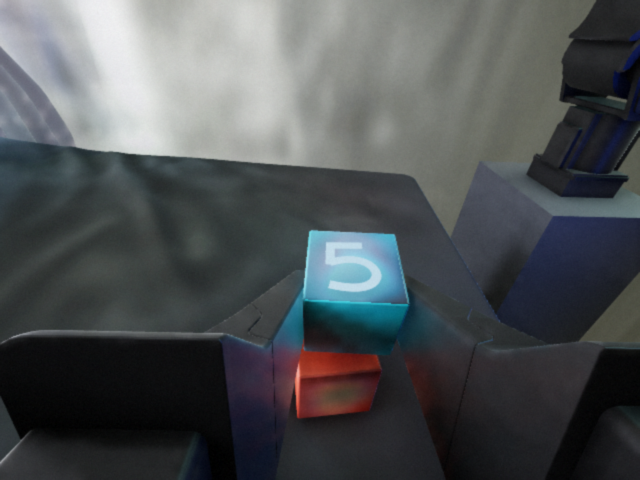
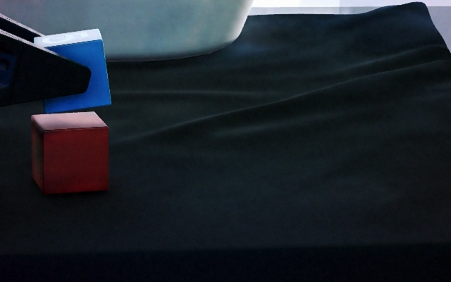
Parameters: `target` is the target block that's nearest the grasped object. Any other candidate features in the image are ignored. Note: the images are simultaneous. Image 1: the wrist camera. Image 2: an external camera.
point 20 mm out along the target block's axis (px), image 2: (69, 77)
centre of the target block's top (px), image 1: (334, 337)
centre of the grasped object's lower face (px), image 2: (76, 102)
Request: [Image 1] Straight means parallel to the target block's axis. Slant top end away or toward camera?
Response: away
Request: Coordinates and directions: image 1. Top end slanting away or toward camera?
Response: toward
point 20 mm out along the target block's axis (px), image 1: (339, 301)
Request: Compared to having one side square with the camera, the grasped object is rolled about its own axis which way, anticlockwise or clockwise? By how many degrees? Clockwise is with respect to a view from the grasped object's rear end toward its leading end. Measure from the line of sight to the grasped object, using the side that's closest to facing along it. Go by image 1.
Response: anticlockwise, 9°
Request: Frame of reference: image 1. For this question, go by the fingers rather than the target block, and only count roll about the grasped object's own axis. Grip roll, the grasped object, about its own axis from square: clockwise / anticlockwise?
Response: clockwise
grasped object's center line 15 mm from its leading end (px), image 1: (349, 292)
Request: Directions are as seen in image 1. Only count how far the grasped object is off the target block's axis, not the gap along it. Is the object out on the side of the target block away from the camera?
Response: Yes
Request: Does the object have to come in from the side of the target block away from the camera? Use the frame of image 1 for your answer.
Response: Yes
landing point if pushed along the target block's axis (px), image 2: (76, 122)
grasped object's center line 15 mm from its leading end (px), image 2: (72, 70)
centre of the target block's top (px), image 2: (69, 120)
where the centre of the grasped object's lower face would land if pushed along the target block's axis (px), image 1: (343, 331)
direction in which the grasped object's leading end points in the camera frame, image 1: [-0.03, 0.73, 0.68]
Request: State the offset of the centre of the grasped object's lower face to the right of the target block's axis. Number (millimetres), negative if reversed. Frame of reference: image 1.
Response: 3.1
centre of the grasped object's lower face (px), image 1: (346, 316)
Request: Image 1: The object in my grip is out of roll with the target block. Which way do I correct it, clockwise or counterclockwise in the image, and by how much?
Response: Counterclockwise, by 9°.
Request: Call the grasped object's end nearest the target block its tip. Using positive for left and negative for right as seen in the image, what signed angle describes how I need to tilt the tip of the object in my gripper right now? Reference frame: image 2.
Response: 8°
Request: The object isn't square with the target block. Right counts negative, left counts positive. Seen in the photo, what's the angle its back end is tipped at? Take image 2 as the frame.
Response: 8°
